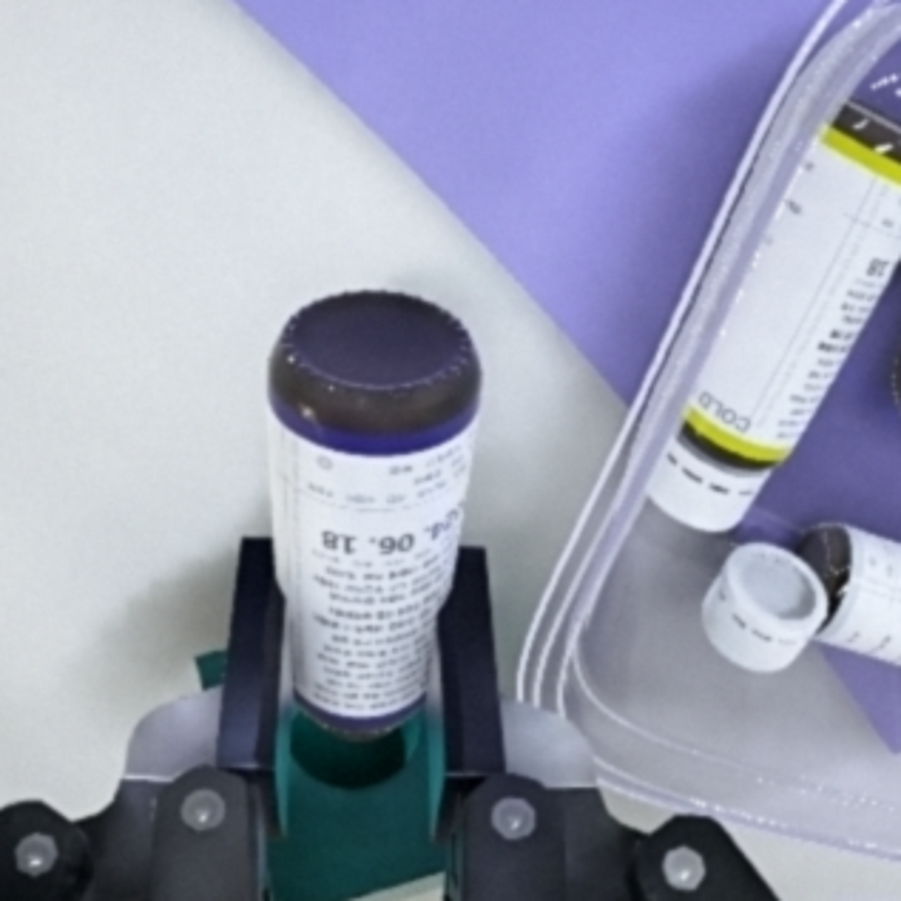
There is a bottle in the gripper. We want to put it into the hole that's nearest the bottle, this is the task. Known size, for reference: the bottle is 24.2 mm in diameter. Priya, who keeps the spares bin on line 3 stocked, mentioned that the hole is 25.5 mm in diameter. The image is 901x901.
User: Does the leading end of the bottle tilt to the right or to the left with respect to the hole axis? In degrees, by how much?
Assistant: Right, 5 degrees
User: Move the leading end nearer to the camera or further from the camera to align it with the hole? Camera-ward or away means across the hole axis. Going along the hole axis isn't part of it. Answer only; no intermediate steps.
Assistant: Further
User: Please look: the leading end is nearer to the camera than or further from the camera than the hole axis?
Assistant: Nearer
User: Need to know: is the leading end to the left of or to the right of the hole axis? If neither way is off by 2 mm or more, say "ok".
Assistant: ok
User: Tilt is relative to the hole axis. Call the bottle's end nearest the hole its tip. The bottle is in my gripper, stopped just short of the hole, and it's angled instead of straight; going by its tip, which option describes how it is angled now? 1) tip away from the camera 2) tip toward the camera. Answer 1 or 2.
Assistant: 2
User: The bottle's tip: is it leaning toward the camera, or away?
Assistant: toward
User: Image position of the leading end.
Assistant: (358, 699)
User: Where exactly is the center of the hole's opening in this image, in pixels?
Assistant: (350, 721)
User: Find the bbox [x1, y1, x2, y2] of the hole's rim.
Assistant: [281, 657, 419, 789]
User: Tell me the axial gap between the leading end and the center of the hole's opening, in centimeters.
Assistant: 1.9 cm
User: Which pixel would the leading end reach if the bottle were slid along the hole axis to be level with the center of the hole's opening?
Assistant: (350, 731)
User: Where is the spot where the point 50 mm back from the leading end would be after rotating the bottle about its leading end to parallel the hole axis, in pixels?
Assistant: (388, 563)
